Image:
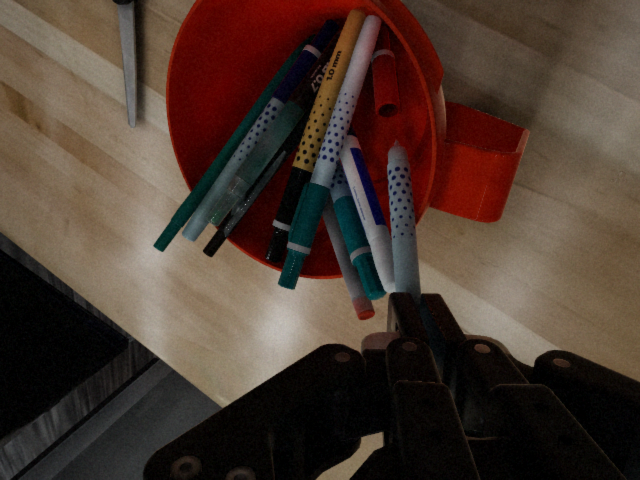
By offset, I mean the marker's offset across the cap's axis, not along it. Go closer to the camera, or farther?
Closer.
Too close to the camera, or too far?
Too far.
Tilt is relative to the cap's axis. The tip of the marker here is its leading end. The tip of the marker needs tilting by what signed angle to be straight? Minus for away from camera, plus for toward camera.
+4°
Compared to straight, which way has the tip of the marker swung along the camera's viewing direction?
Away from the camera
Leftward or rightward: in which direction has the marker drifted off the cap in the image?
Rightward
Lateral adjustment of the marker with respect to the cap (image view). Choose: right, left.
Left
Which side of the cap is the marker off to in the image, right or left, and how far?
Right, 2 mm
